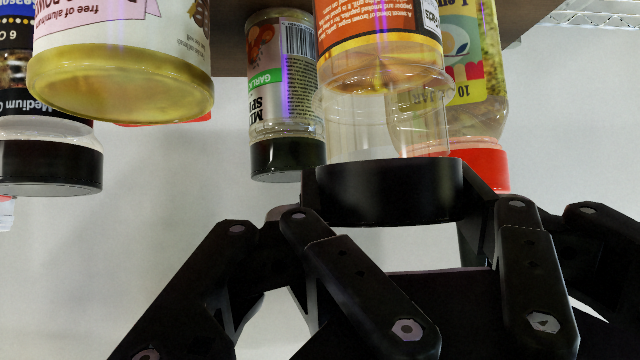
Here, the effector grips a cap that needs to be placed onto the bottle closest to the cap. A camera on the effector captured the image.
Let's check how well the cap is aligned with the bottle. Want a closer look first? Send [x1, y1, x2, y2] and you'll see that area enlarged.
[260, 20, 520, 280]
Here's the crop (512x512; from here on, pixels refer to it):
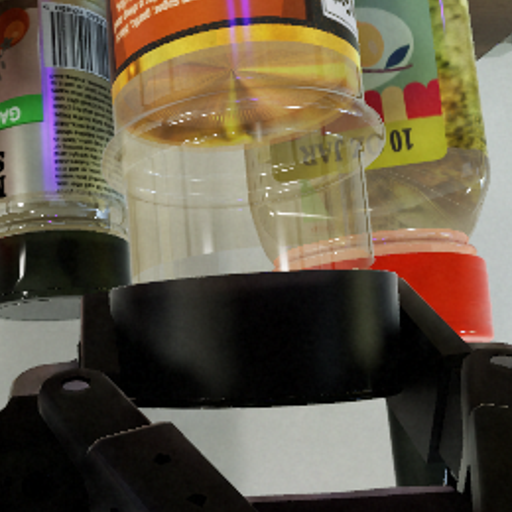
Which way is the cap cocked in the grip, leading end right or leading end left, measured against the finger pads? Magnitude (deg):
0.1° left
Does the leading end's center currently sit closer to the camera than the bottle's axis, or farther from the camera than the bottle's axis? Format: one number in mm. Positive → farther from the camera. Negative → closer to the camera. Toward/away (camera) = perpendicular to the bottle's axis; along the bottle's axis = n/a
3.4
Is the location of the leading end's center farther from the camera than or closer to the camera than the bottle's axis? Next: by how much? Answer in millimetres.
3.4 mm farther
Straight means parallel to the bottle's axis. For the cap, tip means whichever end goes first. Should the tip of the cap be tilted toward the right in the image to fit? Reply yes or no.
no
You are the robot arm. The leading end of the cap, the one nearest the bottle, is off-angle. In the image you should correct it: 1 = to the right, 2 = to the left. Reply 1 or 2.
2
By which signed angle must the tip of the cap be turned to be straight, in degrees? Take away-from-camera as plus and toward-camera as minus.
+6.6°
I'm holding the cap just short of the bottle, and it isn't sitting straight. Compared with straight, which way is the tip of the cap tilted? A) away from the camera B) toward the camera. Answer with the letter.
B
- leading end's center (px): (248,284)
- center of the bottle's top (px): (241,173)
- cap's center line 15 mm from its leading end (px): (253,359)
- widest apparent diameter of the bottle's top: 270 px
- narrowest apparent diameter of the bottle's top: 86 px
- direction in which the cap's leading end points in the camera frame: [-0.05, -1.00, 0.04]
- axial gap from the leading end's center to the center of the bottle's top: 21.7 mm
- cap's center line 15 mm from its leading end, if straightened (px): (255,359)
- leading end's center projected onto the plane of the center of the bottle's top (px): (239,179)
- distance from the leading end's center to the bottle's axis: 3.4 mm
